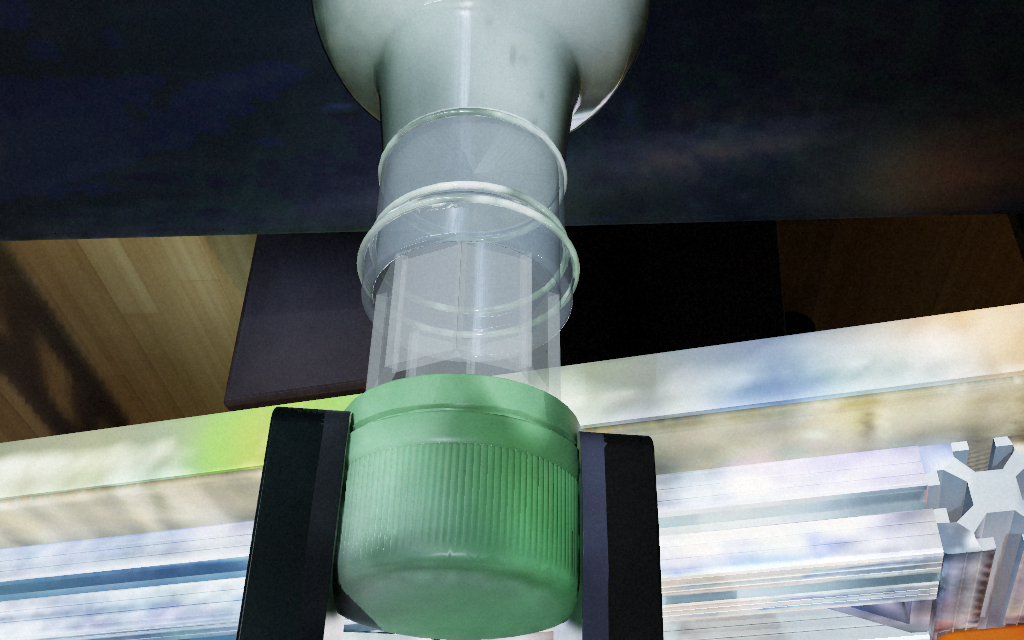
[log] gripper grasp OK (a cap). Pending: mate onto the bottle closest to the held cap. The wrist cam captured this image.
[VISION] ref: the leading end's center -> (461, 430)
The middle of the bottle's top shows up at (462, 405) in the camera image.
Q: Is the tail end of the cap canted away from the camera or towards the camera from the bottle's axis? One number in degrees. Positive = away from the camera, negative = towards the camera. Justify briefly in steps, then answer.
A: If it were straight, the cap would be seen about 59° from end-on
It's seen about 64° from end-on
Its tail end leans 64 - 59 = 5° away from the camera, so its leading end points towards the camera
=> 5
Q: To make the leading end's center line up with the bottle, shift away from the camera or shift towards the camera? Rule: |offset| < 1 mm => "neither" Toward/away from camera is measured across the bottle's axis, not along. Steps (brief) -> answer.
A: Leading end at (461, 430), bottle at (462, 405)
Gap along the axis ≈ 3.0 mm
Pushed straight on, it lands at (462, 406)
Its miss has a component of 1.1 px away from the camera
Scale that way ≈ 5.01 px/mm
Offset = 1.1 / 5.01 = 0.2 mm
=> neither
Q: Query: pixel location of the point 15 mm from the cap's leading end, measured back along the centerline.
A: (454, 569)
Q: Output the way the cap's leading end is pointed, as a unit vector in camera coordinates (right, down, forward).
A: [0.01, -0.85, 0.53]
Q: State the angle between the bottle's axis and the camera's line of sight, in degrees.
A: 58°
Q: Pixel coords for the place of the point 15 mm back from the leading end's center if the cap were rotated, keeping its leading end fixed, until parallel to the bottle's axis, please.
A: (454, 565)
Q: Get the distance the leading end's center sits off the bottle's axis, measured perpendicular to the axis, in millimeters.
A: 0.2 mm
